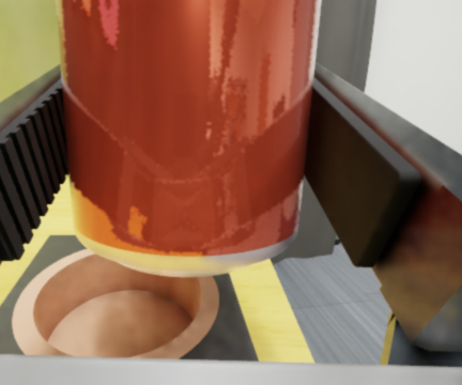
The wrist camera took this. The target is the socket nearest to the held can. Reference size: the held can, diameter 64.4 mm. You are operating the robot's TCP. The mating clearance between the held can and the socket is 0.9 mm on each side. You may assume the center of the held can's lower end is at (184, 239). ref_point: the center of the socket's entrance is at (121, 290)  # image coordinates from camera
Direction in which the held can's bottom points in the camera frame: [-0.01, 0.97, 0.23]
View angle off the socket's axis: 52 degrees
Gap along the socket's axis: 35.4 mm
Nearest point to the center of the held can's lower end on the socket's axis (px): (115, 212)
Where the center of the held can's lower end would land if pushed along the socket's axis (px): (182, 329)
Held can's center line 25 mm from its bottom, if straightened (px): (185, 161)
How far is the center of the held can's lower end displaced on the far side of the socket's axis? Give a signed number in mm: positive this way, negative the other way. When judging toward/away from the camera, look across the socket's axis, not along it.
-23.0
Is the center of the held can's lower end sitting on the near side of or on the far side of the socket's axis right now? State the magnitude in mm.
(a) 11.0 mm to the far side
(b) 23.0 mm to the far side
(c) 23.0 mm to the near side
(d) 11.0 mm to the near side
c
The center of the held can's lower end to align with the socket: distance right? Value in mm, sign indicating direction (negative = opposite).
-22.7
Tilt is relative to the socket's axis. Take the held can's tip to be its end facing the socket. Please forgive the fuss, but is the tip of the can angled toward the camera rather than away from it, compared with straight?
Yes
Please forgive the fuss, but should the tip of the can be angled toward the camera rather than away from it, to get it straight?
No
